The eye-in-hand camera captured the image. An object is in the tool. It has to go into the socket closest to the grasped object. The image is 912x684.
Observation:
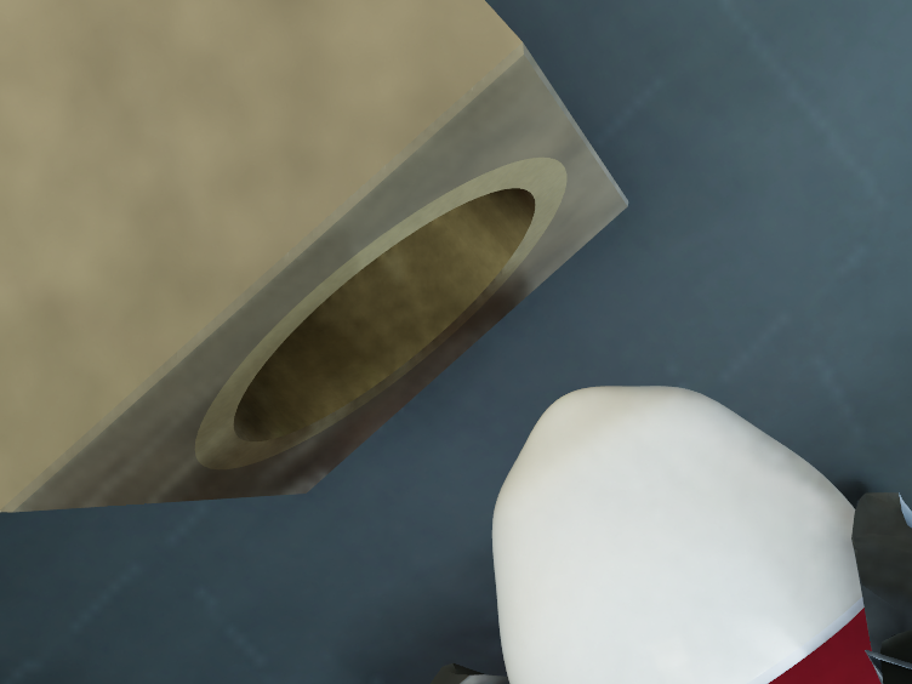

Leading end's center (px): (562, 396)
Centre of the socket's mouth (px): (391, 318)
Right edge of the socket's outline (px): (534, 198)
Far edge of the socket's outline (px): (423, 348)
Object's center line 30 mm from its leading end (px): (715, 655)
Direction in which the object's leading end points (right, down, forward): [-0.51, -0.85, 0.07]
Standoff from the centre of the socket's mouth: 19 mm
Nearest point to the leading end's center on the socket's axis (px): (507, 454)
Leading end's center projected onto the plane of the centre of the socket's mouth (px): (441, 256)
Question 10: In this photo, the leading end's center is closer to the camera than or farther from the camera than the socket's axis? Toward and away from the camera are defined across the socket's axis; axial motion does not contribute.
Closer
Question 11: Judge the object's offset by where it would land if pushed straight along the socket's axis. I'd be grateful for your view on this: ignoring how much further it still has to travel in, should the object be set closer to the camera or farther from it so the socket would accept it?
farther
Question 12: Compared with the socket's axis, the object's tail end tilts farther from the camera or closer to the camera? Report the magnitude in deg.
Farther, 6 degrees
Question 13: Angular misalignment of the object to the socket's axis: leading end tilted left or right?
Right
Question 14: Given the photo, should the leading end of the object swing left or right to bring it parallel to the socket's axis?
Left
